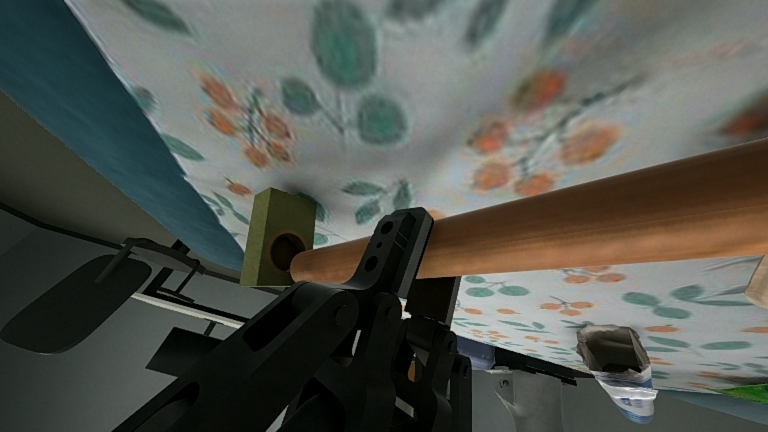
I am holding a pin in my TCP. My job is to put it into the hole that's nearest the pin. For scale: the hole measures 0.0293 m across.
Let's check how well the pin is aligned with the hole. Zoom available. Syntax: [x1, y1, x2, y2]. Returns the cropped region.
[220, 200, 360, 340]
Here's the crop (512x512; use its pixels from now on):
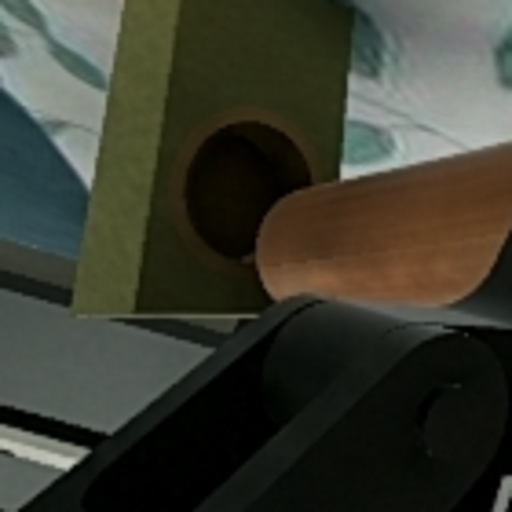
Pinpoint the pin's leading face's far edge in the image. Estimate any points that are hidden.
(363, 241)
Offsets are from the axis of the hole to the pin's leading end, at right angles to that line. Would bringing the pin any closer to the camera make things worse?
No
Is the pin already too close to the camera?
No
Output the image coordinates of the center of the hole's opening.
(253, 190)
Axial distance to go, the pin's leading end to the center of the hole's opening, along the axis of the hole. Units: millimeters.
9.4 mm
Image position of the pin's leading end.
(310, 250)
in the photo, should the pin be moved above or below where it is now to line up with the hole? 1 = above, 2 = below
1
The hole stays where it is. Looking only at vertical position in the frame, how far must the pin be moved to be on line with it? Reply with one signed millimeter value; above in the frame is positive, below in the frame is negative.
+14.1 mm
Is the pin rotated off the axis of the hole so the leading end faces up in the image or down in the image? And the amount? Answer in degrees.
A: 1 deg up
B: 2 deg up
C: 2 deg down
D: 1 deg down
C
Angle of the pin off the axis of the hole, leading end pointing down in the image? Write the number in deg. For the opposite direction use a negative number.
2
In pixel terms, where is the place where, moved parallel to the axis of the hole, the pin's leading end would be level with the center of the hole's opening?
(284, 253)
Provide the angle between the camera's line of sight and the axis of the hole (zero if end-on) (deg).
31 deg
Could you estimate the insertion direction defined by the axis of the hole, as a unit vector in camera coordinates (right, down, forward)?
[-0.79, 0.19, 0.58]
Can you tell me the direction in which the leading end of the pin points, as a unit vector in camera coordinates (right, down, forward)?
[-0.75, 0.23, 0.62]
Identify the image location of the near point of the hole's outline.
(183, 197)
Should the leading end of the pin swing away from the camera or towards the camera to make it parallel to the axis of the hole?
towards
